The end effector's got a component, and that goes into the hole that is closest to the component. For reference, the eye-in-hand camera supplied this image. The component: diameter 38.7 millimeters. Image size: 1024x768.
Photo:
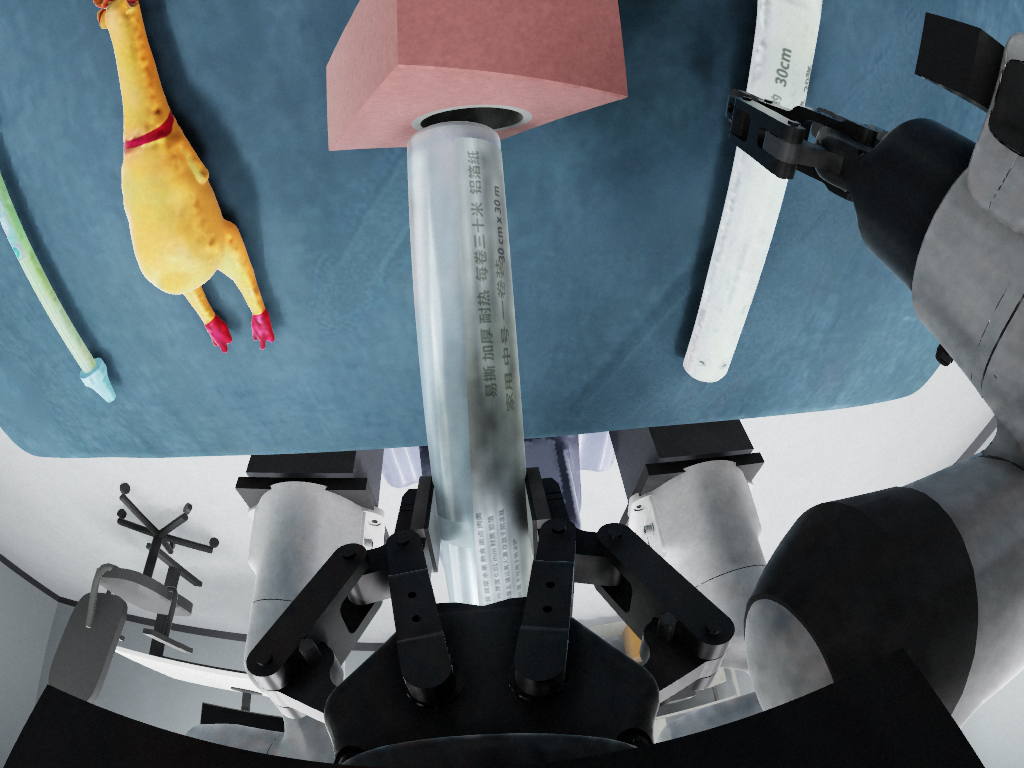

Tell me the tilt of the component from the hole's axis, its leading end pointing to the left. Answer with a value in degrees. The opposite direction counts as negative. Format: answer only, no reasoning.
0

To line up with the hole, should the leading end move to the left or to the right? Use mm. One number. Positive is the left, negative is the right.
-8

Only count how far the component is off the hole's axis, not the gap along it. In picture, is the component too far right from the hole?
No

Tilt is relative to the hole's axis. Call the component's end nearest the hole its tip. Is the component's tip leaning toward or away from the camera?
It's leaning away from the camera.

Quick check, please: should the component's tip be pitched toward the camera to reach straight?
Yes

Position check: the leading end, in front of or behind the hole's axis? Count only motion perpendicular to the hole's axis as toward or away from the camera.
behind
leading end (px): (453, 139)
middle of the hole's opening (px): (472, 120)
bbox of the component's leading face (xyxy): [407, 118, 498, 156]
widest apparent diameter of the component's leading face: 91 px
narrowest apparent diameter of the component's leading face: 37 px
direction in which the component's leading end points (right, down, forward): [-0.08, -0.99, -0.10]
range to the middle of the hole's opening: 19.9 cm
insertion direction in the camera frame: [-0.06, -0.95, -0.32]
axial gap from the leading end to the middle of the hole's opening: 7 mm
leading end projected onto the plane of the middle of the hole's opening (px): (452, 124)
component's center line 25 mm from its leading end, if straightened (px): (456, 196)
